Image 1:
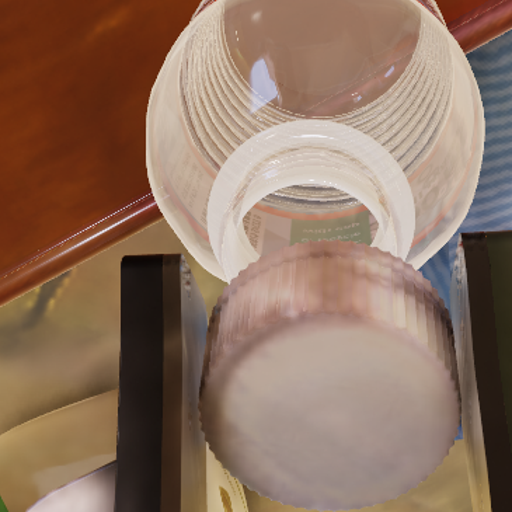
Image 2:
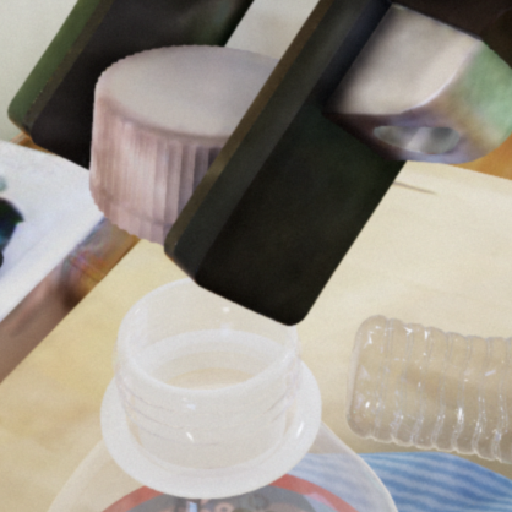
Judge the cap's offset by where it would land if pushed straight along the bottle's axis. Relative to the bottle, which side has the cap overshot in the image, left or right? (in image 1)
Right
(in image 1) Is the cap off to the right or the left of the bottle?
It's off to the right.
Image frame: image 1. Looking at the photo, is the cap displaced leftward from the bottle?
No
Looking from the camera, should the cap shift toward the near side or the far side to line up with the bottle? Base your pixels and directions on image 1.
Near side
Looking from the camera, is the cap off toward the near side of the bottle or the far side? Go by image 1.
Far side
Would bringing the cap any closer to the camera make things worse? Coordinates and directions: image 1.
No
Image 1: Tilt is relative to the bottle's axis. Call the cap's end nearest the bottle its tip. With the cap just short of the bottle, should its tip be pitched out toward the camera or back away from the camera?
Back away from the camera
